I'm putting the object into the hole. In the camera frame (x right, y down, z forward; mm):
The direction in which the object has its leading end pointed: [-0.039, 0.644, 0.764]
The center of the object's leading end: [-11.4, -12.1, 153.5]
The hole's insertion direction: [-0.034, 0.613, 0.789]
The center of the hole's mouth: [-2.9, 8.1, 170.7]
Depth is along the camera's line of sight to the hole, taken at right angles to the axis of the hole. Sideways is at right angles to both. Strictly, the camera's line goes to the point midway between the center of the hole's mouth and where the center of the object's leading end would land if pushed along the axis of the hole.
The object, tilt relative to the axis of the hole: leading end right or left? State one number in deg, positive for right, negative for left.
0
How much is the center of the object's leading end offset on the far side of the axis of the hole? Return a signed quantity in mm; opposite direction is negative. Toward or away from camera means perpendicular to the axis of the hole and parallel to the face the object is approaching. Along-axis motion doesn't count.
5.7
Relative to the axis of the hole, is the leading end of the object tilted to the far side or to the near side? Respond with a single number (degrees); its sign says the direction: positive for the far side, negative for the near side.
-2
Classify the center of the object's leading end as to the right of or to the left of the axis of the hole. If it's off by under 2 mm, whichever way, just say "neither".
left
